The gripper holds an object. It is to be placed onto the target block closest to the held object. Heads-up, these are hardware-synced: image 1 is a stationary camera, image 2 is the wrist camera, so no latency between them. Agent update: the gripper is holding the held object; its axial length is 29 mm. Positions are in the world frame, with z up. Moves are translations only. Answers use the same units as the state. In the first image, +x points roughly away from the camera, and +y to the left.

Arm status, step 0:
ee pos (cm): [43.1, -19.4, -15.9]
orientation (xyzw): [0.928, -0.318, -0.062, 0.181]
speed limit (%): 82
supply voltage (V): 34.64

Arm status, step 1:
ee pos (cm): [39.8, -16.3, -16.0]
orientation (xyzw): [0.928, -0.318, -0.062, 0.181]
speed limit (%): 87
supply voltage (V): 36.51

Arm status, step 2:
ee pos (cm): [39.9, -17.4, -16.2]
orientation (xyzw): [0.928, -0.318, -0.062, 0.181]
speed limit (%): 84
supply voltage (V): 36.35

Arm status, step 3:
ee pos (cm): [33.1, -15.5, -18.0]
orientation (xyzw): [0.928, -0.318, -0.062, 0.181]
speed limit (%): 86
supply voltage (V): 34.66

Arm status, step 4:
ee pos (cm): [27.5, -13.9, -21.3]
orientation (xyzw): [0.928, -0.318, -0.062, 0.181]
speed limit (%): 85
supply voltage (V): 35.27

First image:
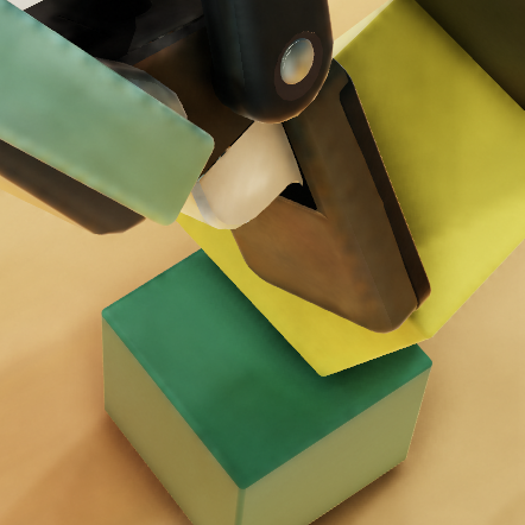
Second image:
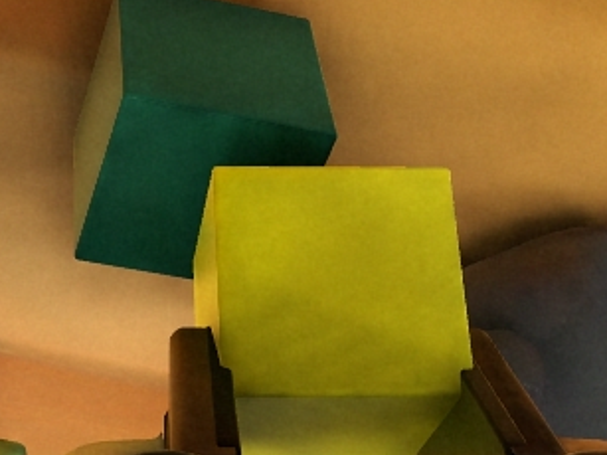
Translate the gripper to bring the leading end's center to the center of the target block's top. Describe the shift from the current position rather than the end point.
[-1.3, 0.6, -0.8]

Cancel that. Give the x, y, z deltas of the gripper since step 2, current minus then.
[-12.4, 3.5, -5.1]

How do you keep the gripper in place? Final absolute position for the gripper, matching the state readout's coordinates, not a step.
[27.5, -13.9, -21.3]
